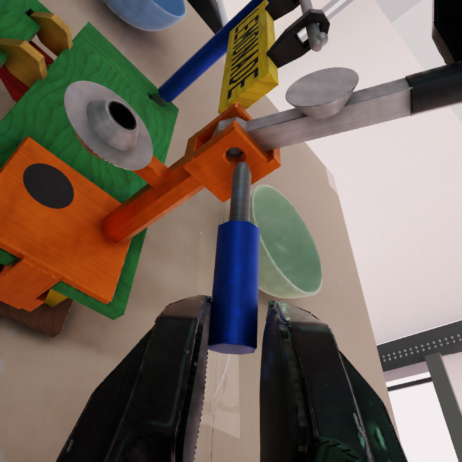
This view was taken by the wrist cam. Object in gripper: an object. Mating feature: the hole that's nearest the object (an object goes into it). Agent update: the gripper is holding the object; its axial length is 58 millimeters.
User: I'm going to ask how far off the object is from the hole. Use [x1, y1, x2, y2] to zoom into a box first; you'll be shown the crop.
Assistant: [180, 90, 350, 260]
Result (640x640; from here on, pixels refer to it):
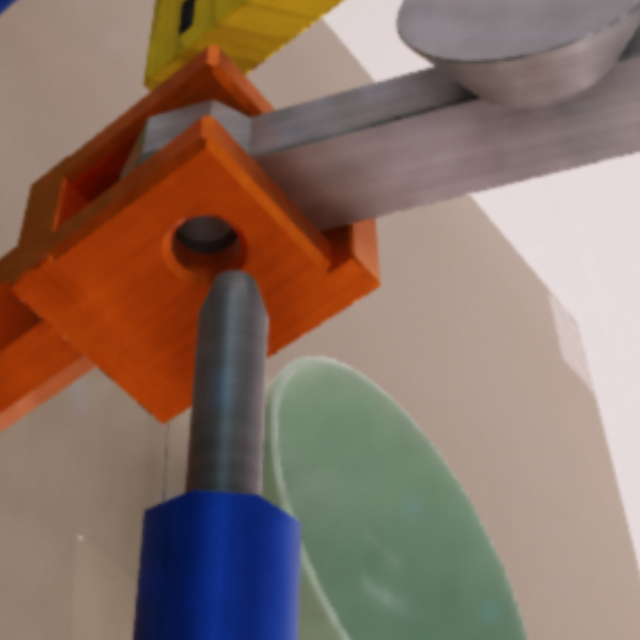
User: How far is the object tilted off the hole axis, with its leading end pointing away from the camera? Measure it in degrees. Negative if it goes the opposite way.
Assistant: -14
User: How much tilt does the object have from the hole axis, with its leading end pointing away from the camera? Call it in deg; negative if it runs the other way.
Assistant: -14
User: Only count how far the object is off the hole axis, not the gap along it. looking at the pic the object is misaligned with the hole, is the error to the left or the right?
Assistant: to the right
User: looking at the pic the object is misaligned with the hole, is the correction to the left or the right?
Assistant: to the left
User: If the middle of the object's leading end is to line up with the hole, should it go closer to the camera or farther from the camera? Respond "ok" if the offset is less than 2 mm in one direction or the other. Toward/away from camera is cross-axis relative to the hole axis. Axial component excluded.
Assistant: Farther
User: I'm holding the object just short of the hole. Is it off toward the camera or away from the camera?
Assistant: It's off toward the camera.
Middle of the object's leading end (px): x=235, y=281
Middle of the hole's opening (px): x=205, y=249
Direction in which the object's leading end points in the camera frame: [0.06, -0.87, 0.48]
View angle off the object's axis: 51°
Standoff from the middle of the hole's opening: 12 mm
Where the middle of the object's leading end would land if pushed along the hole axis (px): x=239, y=202
